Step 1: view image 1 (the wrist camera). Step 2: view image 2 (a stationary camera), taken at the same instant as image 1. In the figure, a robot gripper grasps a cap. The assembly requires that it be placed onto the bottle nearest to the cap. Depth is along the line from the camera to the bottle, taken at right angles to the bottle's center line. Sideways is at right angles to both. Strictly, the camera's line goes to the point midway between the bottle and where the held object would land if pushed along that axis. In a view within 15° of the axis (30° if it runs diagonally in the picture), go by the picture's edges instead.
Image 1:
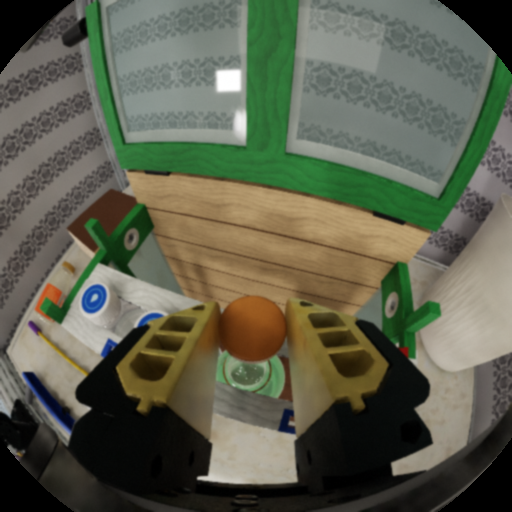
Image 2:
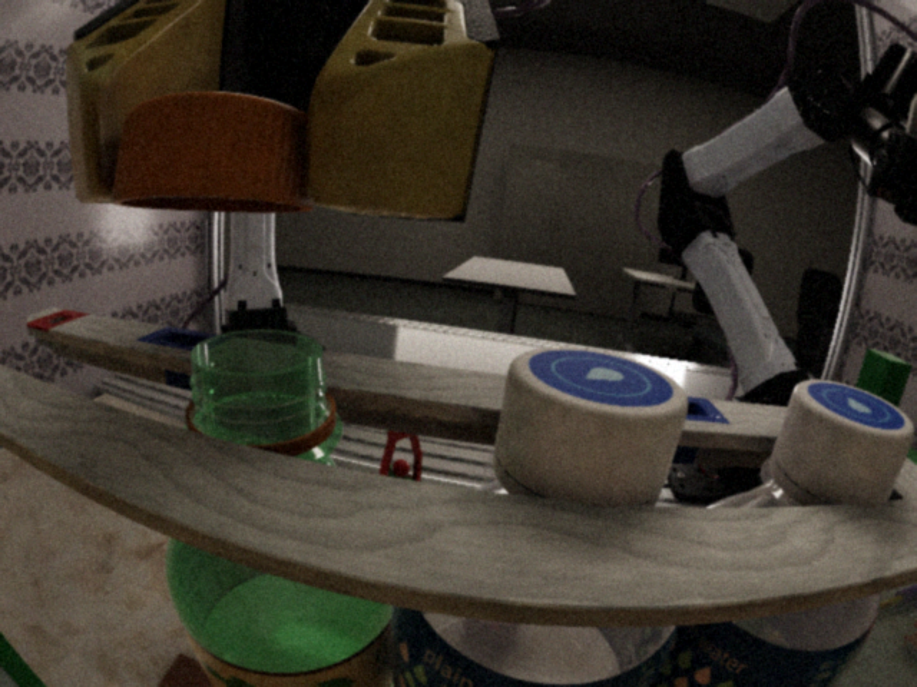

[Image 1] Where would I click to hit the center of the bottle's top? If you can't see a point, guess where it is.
[246, 367]
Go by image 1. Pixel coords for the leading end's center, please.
[252, 332]
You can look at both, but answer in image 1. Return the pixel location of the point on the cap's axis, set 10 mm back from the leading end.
[252, 328]
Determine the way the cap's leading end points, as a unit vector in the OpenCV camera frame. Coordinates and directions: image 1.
[0.00, 0.53, 0.85]
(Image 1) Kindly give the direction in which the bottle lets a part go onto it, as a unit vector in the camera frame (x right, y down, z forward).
[-0.02, 0.61, 0.79]
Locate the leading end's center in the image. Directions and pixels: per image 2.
[212, 205]
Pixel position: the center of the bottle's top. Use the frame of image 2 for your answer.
[256, 348]
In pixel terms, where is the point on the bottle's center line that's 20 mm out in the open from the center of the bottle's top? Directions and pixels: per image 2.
[255, 238]
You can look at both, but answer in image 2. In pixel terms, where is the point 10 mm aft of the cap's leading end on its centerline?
[220, 138]
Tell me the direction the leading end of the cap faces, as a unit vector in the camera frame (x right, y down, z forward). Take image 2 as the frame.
[-0.10, 0.97, 0.20]
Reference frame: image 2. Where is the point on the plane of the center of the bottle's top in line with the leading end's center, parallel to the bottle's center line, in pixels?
[217, 375]
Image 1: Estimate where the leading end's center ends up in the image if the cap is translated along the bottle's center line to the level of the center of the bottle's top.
[252, 345]
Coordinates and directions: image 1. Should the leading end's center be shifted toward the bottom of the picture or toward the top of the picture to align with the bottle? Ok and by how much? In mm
13.0 mm down
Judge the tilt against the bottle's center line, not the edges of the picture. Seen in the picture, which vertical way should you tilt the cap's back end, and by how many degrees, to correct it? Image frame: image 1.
Up, 6°
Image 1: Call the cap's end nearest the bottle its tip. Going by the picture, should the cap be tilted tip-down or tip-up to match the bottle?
tip-down
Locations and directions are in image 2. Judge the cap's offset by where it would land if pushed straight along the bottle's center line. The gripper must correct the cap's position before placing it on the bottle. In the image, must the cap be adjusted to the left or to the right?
To the right
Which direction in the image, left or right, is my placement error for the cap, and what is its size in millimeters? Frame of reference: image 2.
Left, 7.1 mm
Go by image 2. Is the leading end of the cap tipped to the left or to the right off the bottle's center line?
Left
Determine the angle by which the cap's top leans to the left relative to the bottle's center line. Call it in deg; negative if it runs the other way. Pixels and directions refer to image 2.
-3
